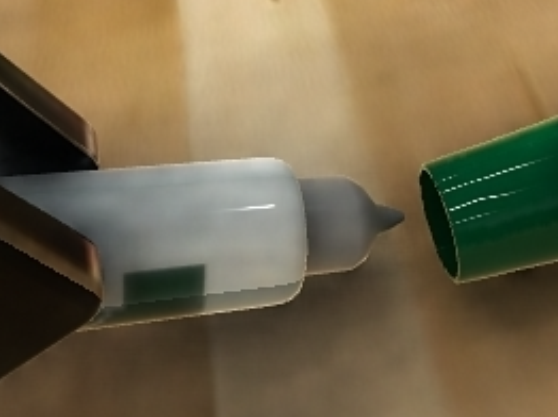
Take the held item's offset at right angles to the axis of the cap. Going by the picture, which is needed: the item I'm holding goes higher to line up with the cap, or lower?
lower
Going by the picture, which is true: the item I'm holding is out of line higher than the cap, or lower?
higher
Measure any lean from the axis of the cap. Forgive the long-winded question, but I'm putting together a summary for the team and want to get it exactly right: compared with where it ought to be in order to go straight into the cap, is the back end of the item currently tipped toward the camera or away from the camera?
Toward
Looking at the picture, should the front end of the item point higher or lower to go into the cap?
higher
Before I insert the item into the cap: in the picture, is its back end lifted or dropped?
Lifted
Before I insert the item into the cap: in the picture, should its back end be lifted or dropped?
Dropped
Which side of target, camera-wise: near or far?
Far.
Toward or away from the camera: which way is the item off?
Away from the camera
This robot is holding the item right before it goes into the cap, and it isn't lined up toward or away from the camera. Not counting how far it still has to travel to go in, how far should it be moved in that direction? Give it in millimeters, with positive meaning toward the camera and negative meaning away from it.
+4.4 mm
